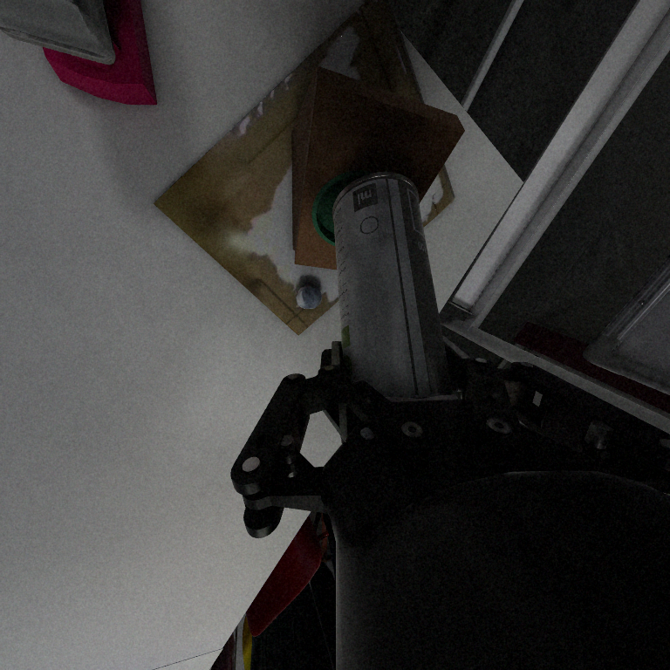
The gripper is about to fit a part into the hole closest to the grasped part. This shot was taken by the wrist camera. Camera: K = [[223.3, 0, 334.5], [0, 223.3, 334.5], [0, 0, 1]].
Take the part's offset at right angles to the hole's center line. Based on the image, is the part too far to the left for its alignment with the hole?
No
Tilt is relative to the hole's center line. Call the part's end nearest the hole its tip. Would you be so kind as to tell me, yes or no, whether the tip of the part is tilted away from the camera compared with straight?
No
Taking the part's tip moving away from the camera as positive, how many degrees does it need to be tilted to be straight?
10°
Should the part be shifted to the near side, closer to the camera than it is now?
No
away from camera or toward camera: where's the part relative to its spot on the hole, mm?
toward camera, 13 mm
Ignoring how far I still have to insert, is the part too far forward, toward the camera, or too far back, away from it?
It's too far forward.
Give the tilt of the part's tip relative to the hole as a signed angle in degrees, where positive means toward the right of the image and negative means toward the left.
+2°
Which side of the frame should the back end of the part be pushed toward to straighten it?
Right
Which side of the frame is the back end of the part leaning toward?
Left
